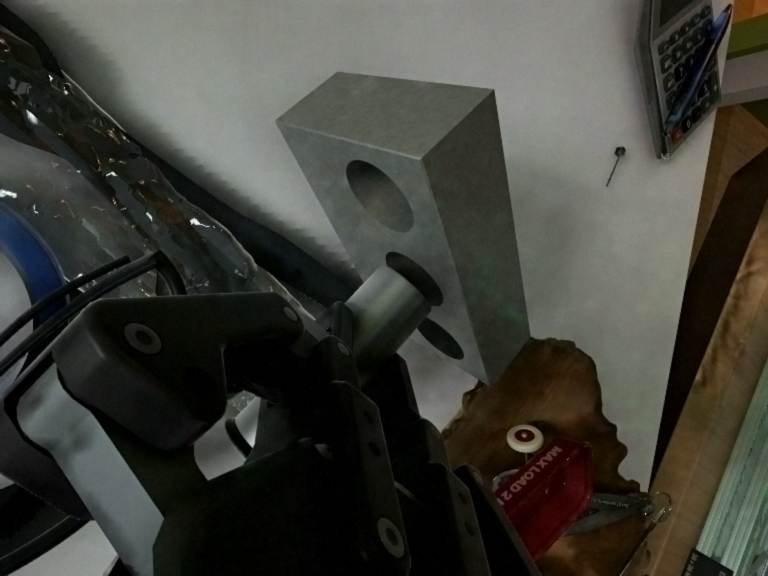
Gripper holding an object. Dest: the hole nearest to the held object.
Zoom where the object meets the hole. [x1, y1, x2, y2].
[330, 260, 470, 400]
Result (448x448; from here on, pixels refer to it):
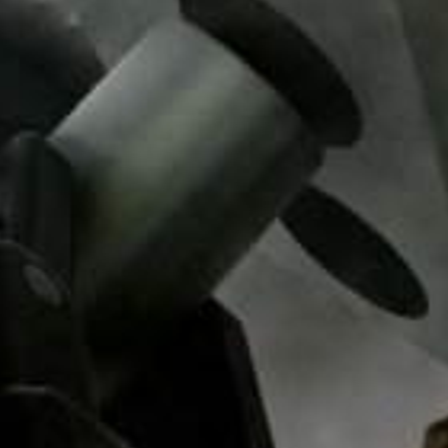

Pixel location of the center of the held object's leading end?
(245, 87)

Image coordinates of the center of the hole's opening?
(267, 63)

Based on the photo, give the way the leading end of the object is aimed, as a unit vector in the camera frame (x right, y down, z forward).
[0.67, -0.73, 0.14]

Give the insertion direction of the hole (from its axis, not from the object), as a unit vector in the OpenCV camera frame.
[0.66, -0.69, 0.31]

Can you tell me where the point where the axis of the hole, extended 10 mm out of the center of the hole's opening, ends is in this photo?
(214, 119)

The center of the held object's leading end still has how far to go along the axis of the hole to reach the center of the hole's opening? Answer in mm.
4 mm

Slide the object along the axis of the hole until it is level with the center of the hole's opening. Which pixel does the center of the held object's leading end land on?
(264, 66)

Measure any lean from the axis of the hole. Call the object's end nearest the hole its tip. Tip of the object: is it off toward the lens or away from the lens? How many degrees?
Toward the lens, 10°

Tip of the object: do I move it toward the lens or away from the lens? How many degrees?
Away from the lens, 10°

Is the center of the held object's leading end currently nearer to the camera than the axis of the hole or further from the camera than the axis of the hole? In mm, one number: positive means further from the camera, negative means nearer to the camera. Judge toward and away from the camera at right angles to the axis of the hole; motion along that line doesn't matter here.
+2

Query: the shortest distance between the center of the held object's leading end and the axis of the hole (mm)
2
